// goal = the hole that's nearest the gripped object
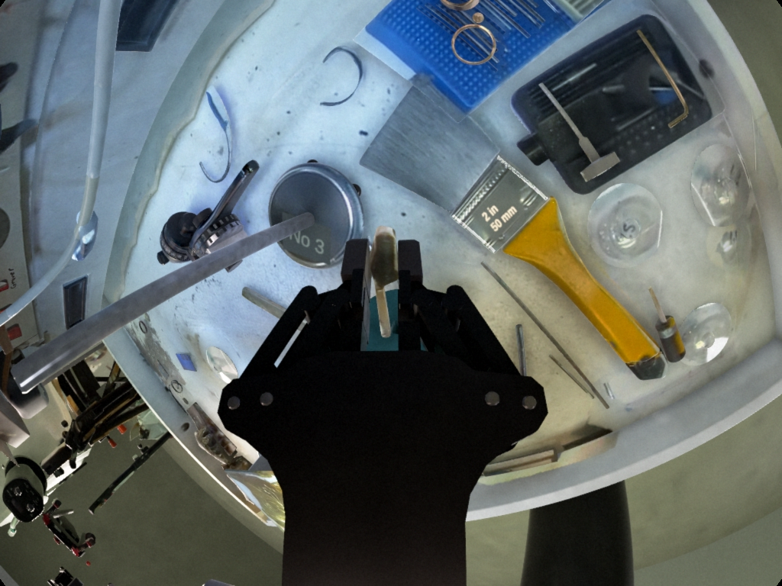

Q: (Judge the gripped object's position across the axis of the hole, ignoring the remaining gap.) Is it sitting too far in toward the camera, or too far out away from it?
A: Too far in toward the camera
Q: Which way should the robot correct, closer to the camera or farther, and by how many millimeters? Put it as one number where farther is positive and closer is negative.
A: +2.1 mm
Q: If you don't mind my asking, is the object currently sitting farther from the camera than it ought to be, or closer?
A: closer
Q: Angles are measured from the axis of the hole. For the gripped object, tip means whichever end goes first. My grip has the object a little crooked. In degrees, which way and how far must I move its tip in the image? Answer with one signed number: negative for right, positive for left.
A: -5°
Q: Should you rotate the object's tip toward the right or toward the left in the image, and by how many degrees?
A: Toward the right, 5°
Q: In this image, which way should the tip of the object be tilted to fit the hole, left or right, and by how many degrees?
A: Right, 5 degrees
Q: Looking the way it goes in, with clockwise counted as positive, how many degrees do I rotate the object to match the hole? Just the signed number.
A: +19
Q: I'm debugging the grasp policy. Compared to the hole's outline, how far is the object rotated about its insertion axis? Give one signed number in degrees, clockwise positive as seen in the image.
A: -19°
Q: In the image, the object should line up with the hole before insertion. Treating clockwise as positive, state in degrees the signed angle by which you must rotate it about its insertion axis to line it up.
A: +19°
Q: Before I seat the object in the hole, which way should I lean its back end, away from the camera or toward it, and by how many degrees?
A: Toward the camera, by 3 degrees.
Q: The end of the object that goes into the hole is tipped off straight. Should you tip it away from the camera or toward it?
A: away
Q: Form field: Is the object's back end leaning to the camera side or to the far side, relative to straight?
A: The back end leans 3° to the far side.
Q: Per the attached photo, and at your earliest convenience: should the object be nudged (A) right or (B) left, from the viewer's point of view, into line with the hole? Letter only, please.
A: A
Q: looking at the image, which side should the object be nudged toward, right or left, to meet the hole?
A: right
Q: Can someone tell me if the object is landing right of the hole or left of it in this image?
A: It's landing left of it.
